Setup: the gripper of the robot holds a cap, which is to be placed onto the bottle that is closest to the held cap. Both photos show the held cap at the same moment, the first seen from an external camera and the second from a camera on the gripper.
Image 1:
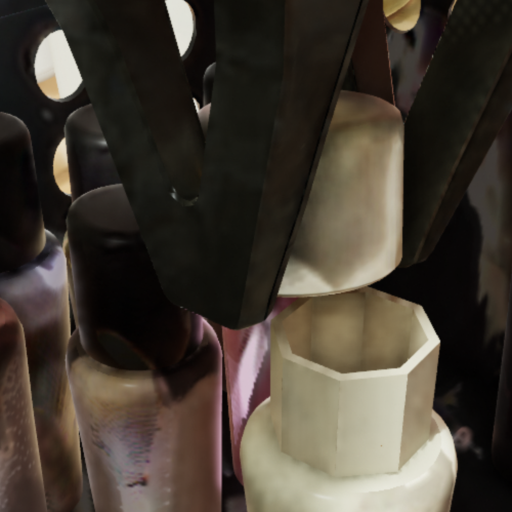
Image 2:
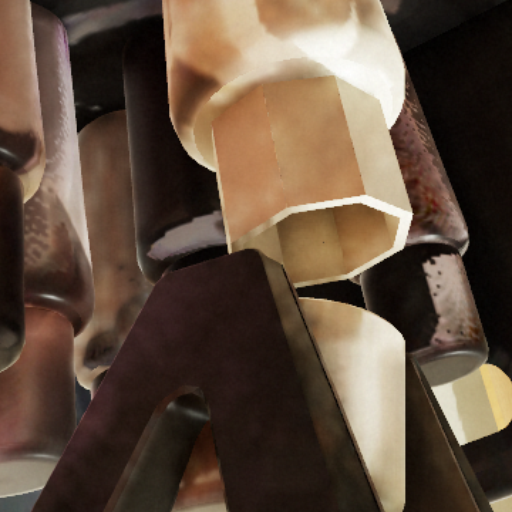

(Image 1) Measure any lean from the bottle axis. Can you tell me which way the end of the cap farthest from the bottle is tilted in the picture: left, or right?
Left

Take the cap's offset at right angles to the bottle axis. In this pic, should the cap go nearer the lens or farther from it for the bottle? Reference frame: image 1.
Nearer

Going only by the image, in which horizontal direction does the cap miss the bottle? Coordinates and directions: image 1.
Leftward

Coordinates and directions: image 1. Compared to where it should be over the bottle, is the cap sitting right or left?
left

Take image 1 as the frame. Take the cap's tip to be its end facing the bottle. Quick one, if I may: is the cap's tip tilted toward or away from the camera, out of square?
Toward
